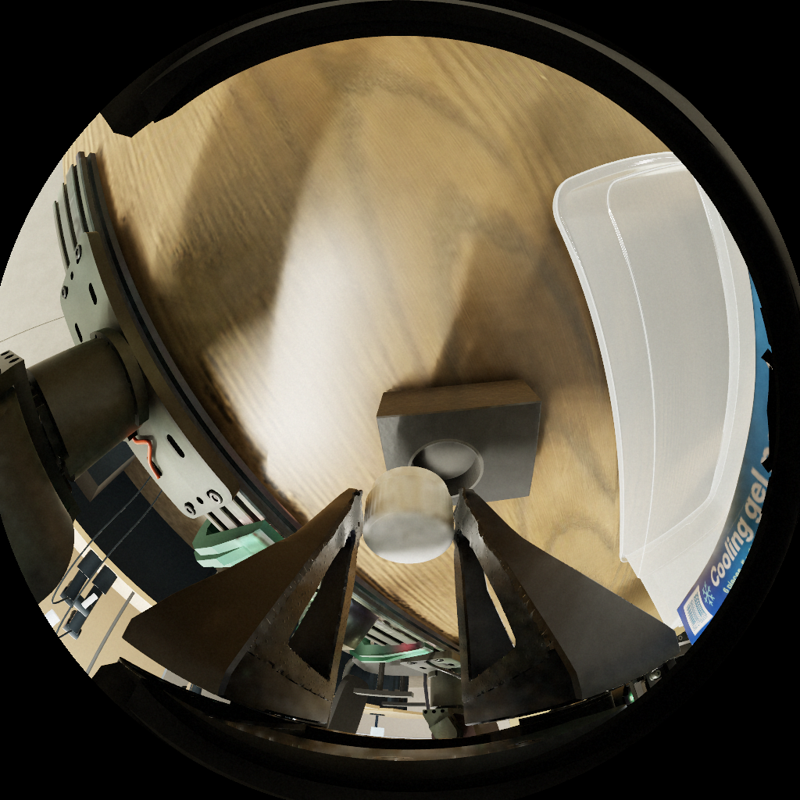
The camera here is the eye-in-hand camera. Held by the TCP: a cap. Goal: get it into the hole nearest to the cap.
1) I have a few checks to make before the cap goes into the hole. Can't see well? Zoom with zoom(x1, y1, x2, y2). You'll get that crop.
zoom(290, 330, 560, 600)
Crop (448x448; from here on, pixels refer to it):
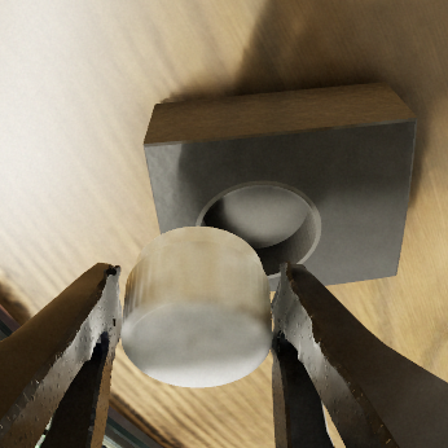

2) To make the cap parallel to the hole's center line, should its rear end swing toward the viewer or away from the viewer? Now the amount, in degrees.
0.9 degrees away

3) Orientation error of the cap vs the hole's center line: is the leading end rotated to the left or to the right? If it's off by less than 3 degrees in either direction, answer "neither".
neither

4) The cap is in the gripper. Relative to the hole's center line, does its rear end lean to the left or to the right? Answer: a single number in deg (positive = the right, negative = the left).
1.4

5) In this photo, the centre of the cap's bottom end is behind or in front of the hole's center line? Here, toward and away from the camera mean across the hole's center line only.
In front

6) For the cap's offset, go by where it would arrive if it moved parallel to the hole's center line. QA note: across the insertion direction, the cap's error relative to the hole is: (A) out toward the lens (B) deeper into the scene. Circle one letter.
A
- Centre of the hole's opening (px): x=258, y=234
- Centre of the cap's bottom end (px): x=198, y=276
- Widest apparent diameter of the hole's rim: 117 px
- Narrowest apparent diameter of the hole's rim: 91 px
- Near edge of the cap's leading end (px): x=193, y=225
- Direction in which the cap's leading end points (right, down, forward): [0.04, -0.39, 0.92]
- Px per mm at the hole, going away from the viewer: 2.9
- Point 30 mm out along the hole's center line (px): x=267, y=318
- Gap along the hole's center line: 21.6 mm
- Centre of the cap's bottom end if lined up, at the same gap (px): x=264, y=291
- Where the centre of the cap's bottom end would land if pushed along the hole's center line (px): x=201, y=219
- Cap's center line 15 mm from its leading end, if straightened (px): x=195, y=326
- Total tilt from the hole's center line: 1.7 degrees
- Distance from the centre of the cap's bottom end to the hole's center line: 16.1 mm
